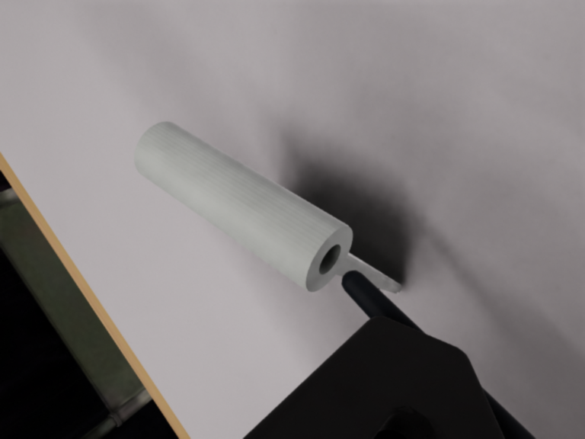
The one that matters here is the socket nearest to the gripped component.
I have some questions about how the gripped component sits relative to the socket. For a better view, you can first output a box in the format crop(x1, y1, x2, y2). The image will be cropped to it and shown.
crop(300, 200, 430, 330)
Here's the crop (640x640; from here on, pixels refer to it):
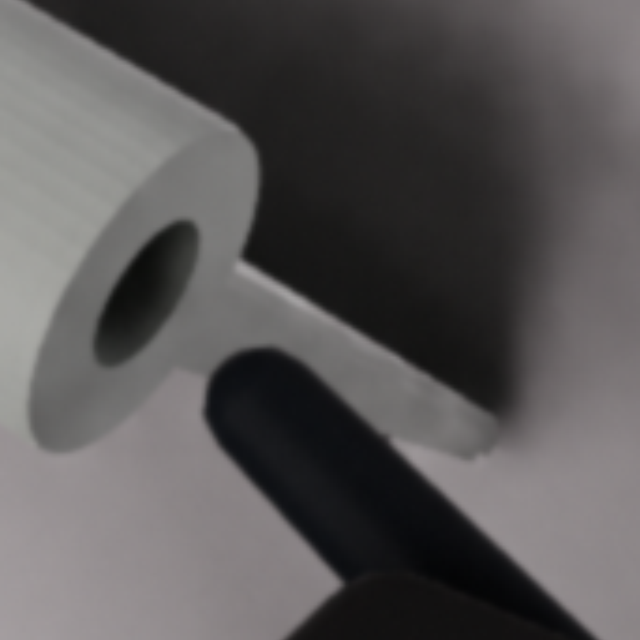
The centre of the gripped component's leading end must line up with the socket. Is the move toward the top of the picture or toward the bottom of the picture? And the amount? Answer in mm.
Up, 0.7 mm
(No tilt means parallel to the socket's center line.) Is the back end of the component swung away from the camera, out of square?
No
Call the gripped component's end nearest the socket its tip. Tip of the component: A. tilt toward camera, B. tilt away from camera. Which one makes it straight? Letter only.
A
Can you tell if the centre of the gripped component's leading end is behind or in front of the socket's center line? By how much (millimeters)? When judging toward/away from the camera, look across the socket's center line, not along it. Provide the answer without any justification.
In front, 0.3 mm
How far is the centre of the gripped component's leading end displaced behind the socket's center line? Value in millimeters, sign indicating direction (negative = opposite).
-0.3
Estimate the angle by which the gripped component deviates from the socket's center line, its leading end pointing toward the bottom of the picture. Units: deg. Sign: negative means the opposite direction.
-12
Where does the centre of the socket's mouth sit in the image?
[147, 294]
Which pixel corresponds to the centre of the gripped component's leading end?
[226, 368]
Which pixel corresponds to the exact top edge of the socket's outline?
[193, 222]
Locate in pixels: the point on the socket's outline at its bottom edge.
[101, 366]
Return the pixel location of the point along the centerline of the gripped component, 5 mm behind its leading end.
[324, 468]
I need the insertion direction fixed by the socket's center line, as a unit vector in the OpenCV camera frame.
[-0.75, -0.47, 0.47]
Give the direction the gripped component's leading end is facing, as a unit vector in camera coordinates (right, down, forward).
[-0.60, -0.61, 0.52]
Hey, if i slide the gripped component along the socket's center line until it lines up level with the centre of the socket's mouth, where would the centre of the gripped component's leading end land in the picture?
[134, 308]
